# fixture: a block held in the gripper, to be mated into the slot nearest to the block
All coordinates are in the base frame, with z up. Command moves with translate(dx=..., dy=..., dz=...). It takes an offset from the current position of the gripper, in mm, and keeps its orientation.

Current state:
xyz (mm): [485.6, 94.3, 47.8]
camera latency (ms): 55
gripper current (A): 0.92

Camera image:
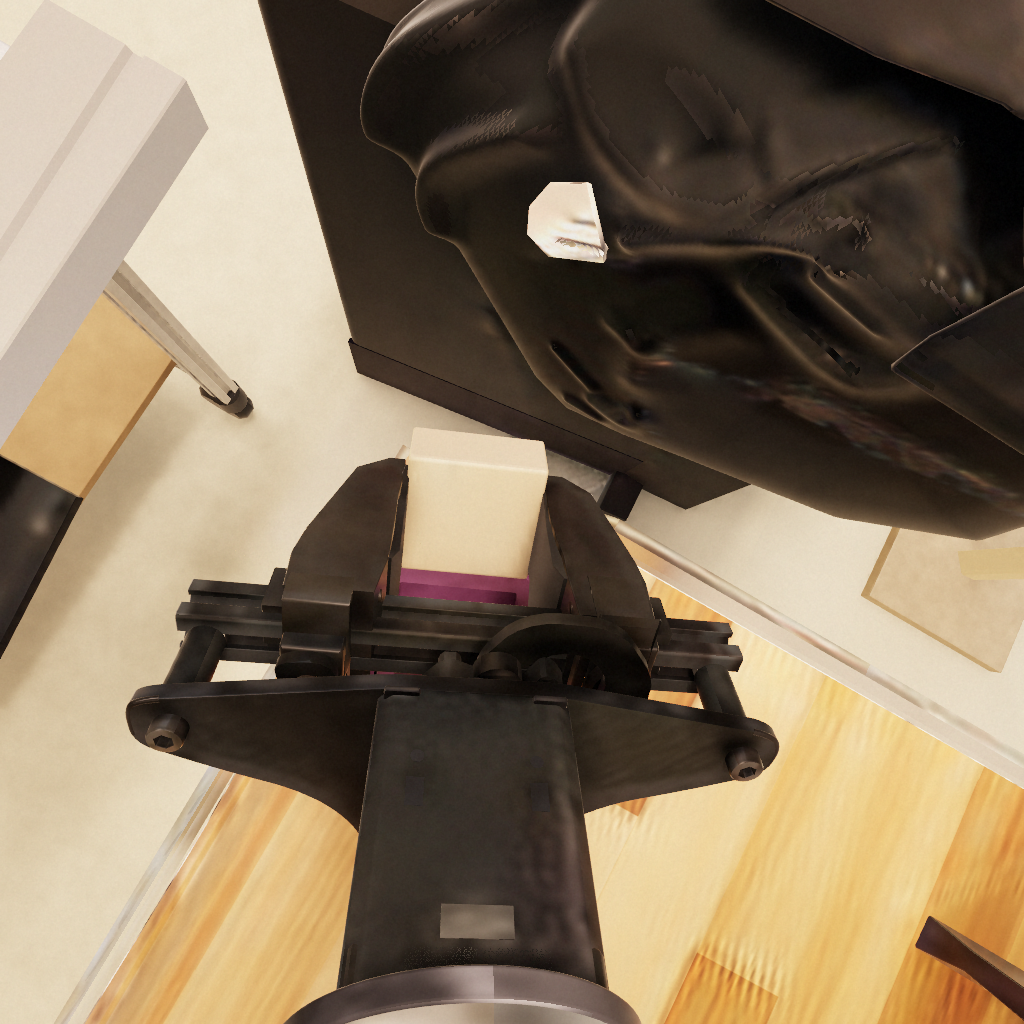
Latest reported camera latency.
55 ms
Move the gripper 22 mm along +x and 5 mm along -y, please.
translate(dx=22.0, dy=-5.0, dz=0.0)
